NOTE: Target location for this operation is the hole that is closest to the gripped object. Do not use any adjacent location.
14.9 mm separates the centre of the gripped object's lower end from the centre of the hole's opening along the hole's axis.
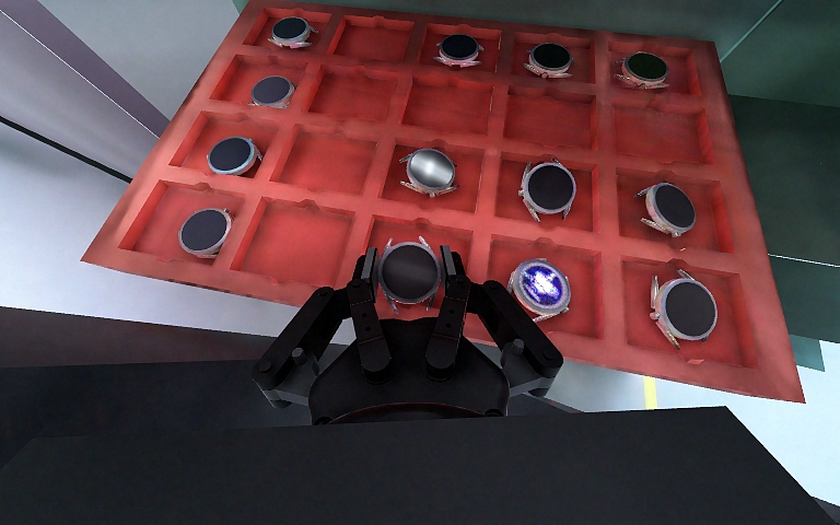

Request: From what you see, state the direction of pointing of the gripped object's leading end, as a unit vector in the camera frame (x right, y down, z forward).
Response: [-0.10, 0.24, 0.97]
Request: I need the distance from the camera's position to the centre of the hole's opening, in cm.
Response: 22.0 cm
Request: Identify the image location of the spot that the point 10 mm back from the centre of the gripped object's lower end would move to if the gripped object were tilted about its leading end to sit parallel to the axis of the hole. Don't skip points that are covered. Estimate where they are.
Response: [408, 270]
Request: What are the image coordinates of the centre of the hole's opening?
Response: [414, 260]
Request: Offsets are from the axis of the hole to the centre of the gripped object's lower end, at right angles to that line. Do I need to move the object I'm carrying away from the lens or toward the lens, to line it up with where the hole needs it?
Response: I need to move it away from the lens.
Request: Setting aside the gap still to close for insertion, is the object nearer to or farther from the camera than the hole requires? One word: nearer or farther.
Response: nearer
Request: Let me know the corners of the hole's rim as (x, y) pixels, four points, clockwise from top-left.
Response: [373, 209], [474, 226], [461, 319], [348, 297]
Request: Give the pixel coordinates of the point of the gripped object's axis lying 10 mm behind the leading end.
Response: [409, 271]
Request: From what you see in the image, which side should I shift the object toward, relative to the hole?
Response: The right
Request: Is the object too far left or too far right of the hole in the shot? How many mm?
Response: Left, 6 mm
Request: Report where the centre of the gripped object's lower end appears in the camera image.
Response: [409, 274]
